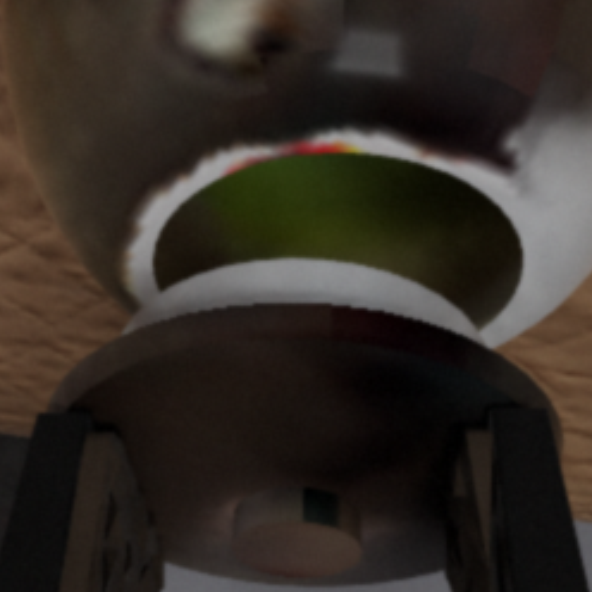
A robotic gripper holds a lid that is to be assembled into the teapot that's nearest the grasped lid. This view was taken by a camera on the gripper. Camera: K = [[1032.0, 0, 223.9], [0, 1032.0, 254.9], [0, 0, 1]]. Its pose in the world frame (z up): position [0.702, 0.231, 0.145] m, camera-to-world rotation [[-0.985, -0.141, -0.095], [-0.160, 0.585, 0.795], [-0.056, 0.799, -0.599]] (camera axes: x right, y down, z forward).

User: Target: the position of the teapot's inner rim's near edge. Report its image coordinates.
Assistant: [337, 151]
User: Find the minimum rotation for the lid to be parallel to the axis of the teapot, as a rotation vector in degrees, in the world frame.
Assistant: [-3, -1, 0]
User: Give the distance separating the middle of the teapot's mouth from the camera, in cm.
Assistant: 11.2 cm
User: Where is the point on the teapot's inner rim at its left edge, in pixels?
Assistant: [153, 275]
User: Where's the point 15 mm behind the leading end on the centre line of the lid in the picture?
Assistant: [297, 523]
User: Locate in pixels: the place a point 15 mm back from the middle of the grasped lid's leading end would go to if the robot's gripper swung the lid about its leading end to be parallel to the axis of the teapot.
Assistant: [298, 528]
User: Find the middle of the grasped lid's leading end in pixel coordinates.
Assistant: [300, 378]
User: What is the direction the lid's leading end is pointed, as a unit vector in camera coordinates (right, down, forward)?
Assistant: [0.07, -0.76, 0.65]
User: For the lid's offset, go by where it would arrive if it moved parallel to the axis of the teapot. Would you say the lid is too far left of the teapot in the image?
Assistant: Yes
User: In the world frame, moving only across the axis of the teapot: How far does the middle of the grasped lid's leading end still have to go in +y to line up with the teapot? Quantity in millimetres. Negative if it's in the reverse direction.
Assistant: 4.2
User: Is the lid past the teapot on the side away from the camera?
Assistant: No
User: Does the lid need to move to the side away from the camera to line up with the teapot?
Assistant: Yes
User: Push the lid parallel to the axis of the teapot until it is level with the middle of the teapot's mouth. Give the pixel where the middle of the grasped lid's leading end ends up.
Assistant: [302, 247]
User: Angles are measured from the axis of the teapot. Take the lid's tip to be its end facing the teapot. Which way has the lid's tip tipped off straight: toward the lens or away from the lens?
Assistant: Away from the lens, by 4°.
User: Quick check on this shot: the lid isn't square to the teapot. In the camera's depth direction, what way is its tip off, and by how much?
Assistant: Away from the camera, 4°
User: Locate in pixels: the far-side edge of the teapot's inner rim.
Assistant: [332, 370]
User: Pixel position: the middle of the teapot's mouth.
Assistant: [334, 276]
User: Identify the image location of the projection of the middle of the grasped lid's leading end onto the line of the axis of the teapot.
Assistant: [336, 404]
